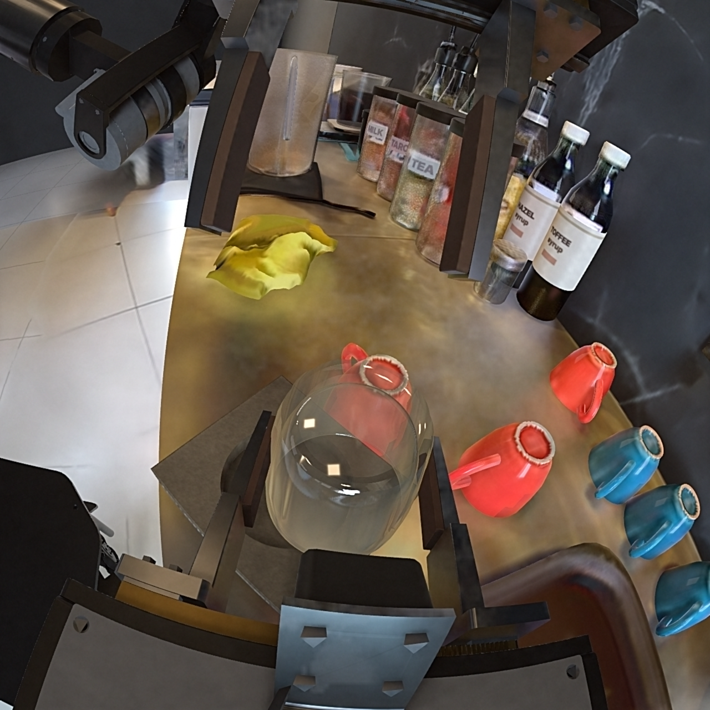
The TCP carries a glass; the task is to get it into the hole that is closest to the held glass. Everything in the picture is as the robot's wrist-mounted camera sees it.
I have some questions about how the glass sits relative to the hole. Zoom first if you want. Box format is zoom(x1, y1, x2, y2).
zoom(170, 290, 560, 680)
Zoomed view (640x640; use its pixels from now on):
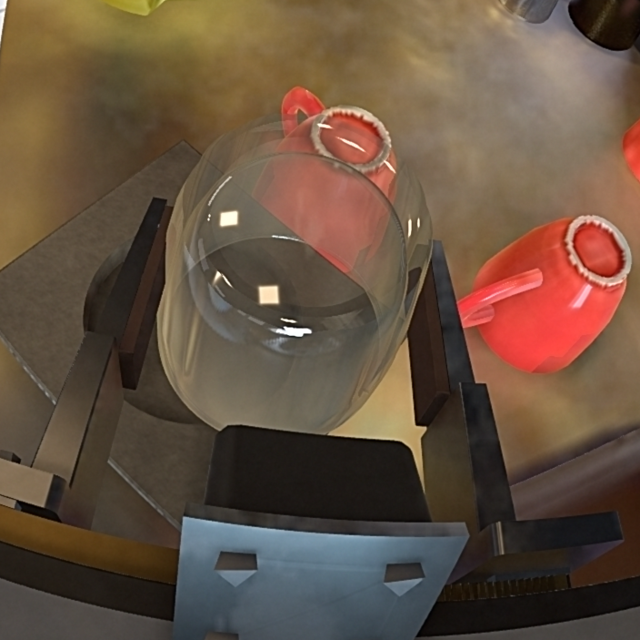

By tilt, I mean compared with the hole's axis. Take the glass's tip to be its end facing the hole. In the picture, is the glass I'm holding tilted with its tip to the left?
No

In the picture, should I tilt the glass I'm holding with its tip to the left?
Yes

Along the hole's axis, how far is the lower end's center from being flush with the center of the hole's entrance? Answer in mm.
9.9 mm

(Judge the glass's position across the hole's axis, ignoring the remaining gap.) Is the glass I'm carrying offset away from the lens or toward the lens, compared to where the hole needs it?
It's offset toward the lens.

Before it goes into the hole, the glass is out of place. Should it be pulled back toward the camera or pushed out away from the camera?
Pushed out

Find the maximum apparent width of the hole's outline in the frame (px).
220 px

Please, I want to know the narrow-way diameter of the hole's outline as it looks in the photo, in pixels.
200 px

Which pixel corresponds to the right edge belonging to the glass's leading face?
(384, 353)

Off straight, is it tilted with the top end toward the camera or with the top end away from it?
Top toward

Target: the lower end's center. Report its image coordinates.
(273, 333)

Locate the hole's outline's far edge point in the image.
(218, 226)

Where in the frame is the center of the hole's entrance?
(193, 316)

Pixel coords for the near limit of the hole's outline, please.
(165, 420)

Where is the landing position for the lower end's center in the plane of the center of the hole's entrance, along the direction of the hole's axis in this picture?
(269, 343)

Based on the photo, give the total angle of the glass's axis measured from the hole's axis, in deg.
4°
